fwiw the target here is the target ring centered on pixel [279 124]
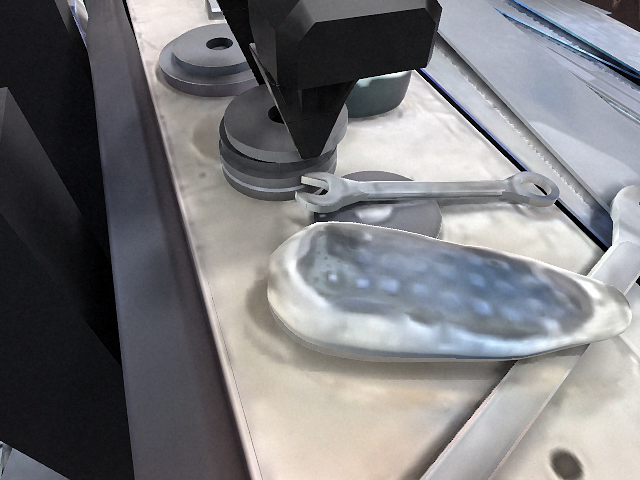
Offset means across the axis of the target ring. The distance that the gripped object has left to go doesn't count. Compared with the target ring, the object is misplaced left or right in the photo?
Right
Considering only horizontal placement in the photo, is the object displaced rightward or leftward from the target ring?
It's displaced rightward.
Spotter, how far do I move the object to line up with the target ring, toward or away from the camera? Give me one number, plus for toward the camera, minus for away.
-4.2 mm
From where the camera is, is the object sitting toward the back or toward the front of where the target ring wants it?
front
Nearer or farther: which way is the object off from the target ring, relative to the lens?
Nearer
